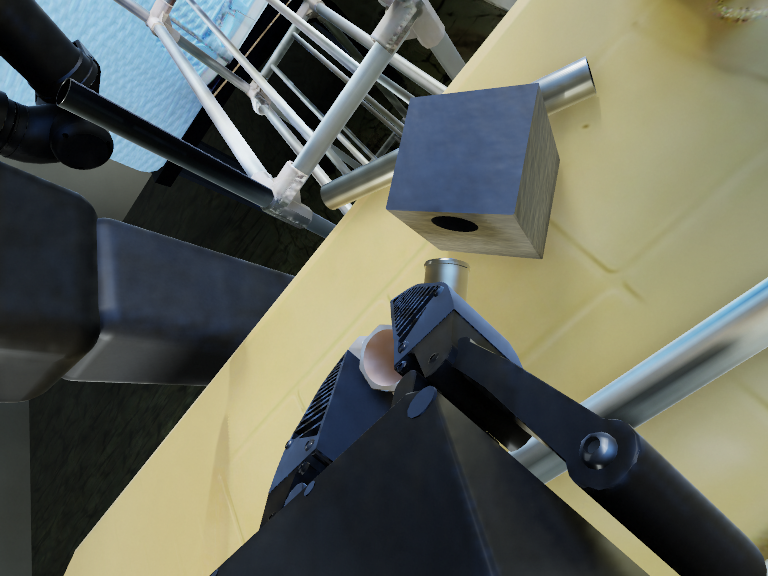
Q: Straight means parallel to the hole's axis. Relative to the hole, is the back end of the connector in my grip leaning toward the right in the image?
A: Yes

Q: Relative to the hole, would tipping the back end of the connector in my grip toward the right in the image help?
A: No

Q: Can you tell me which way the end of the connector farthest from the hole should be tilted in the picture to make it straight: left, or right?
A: Left

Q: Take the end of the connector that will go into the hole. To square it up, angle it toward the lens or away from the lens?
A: Toward the lens
